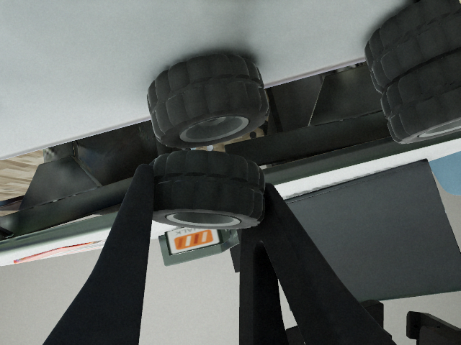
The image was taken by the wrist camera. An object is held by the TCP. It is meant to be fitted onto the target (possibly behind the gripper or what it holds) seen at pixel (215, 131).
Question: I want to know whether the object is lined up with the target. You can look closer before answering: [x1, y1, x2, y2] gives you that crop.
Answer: [90, 60, 340, 310]
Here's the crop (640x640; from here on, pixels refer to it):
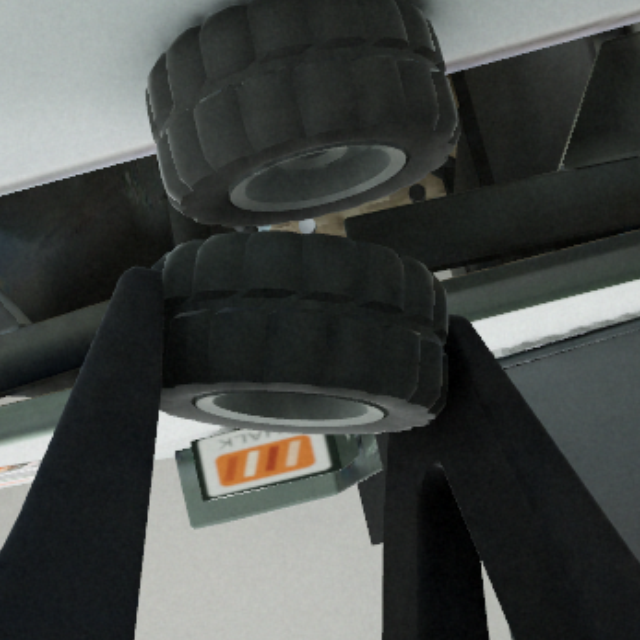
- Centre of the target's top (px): (320, 184)
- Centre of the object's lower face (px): (299, 279)
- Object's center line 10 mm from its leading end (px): (293, 374)
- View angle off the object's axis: 72 deg
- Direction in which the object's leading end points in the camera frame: [0.05, -0.95, 0.31]
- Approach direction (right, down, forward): [-0.24, -0.96, 0.16]
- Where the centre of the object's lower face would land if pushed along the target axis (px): (281, 201)
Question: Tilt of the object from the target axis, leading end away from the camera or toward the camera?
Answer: Away
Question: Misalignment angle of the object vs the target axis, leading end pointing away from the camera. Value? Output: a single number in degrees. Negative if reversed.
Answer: 9
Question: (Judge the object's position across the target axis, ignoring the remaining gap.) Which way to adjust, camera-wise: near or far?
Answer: Near.
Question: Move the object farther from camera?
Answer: No
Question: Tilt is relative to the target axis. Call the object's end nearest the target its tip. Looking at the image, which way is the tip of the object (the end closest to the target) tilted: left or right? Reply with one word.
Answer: right
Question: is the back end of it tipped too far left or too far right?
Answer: left
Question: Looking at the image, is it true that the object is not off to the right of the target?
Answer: Yes
